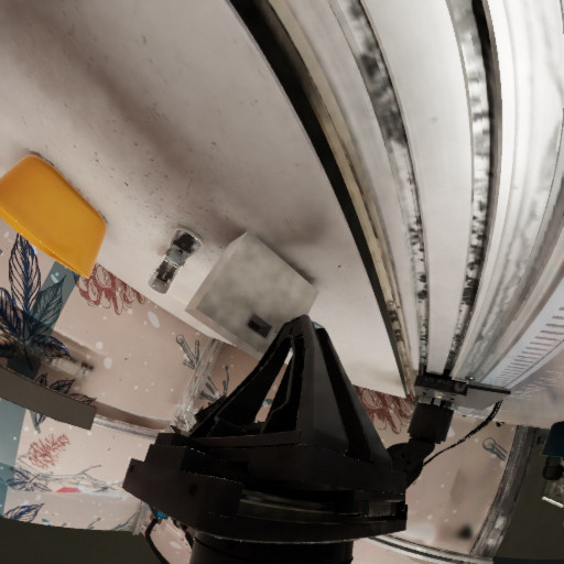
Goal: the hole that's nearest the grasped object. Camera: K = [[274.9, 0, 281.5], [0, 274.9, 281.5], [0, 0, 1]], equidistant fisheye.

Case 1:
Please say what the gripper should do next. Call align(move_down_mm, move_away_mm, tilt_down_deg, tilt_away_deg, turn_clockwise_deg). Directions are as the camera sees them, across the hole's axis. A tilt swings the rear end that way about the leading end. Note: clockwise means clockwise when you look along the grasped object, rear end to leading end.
align(-3.1, -7.9, 6, -8, 6)
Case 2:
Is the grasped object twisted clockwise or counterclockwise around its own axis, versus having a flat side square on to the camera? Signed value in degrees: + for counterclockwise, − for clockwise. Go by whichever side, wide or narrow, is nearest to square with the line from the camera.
-29.5
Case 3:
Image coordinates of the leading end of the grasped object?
[283, 332]
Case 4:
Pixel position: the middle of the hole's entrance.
[259, 326]
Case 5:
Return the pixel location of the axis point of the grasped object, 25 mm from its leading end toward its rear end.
[314, 329]
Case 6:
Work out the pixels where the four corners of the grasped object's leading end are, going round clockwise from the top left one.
[276, 322], [292, 332], [289, 341], [273, 332]
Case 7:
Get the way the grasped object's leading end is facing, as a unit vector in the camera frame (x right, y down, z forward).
[-0.64, 0.20, 0.74]
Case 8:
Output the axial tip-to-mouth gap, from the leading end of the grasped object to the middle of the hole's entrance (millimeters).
14 mm
